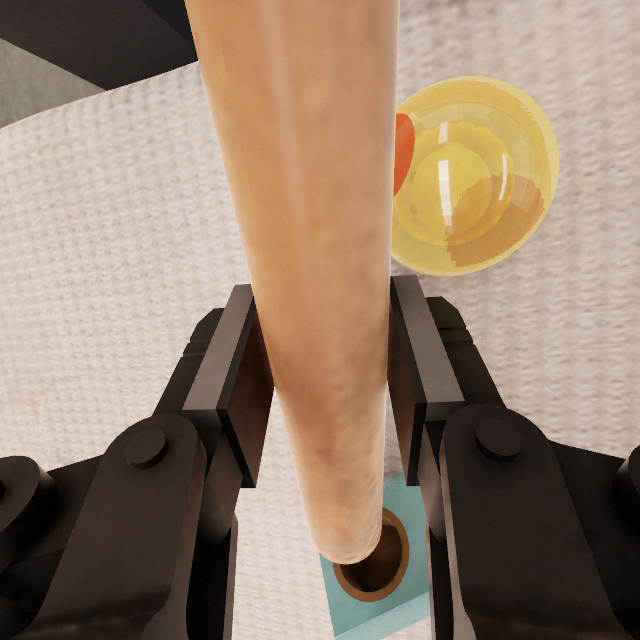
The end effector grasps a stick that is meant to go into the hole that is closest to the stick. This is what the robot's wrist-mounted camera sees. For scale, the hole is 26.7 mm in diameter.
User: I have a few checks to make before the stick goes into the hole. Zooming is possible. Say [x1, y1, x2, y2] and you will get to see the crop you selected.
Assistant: [110, 260, 490, 640]
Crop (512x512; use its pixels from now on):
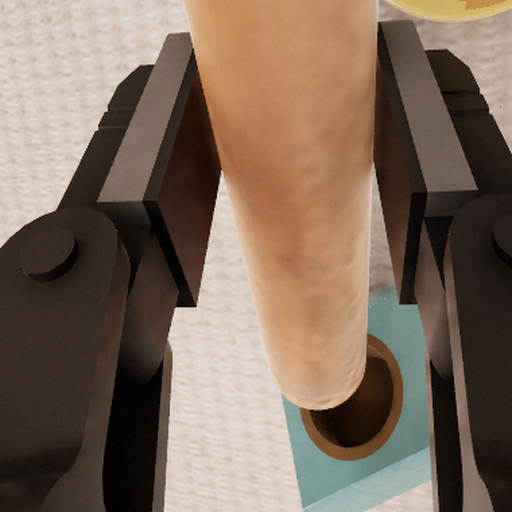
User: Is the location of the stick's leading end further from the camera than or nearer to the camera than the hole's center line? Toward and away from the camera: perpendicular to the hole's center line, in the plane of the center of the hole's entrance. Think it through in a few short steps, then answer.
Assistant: Leading end at (316, 355), hole at (348, 390)
Gap along the axis ≈ 19.7 mm
Pushed straight in, it lands at (348, 380)
Its miss has a component of 5.1 px further from the camera
Scale that way ≈ 3.29 px/mm
Offset = 5.1 / 3.29 = 1.6 mm
Final answer: Further
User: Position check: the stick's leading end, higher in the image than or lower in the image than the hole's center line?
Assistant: Higher
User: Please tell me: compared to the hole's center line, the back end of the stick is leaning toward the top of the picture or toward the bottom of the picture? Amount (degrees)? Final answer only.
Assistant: 18° up
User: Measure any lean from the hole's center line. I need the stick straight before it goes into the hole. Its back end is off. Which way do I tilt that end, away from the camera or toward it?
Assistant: Away from the camera.
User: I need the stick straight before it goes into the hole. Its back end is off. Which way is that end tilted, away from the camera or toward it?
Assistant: Toward the camera.
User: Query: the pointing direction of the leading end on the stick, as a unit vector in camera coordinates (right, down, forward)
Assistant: [0.09, 0.79, 0.60]
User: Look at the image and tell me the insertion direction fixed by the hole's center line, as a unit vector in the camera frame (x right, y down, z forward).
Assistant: [0.51, 0.67, 0.54]
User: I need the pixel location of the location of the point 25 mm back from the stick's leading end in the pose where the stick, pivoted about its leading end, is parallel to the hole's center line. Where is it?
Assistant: (267, 317)
